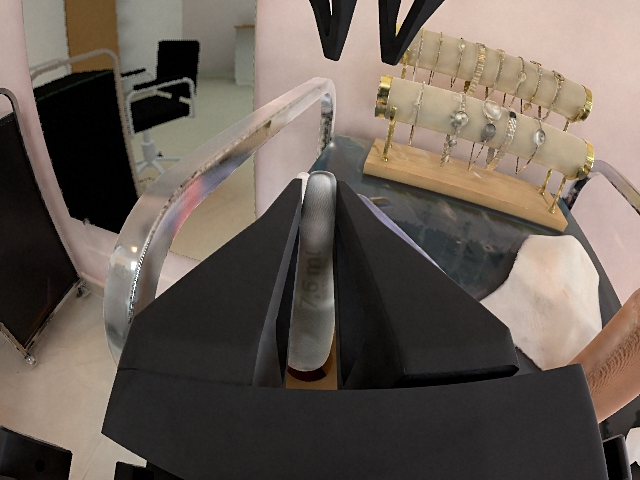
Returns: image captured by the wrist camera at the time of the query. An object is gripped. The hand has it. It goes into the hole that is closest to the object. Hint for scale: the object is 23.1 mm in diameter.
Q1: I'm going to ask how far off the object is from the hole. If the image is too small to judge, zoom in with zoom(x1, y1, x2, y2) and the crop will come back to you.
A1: zoom(190, 190, 430, 430)
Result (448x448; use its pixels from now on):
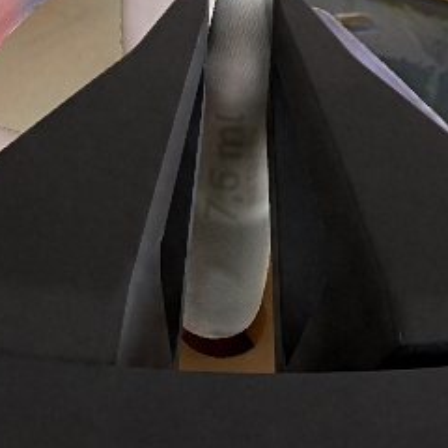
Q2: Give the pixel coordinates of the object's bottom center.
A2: (214, 308)
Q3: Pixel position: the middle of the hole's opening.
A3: (220, 316)
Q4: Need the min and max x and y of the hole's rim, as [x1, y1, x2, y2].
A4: [174, 278, 267, 357]
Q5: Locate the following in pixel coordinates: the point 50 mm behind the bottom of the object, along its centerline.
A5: (228, 152)
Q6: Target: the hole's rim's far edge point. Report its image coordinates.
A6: (225, 278)
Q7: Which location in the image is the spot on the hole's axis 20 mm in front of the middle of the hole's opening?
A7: (225, 275)
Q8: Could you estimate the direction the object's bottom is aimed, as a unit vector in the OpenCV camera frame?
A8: [-0.09, 0.85, 0.53]
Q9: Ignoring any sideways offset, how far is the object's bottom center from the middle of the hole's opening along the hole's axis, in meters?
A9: 0.0050 m
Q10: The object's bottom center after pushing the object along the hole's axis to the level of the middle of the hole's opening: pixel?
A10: (213, 317)
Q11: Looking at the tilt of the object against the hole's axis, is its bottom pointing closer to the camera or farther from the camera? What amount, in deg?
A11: closer, 8°
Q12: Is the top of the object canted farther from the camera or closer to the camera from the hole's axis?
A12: farther
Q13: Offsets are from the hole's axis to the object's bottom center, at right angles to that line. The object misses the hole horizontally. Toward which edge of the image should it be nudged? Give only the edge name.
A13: right
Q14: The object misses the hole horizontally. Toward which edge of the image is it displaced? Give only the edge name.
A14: left
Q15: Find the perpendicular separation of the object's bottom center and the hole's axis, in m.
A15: 0.0020 m
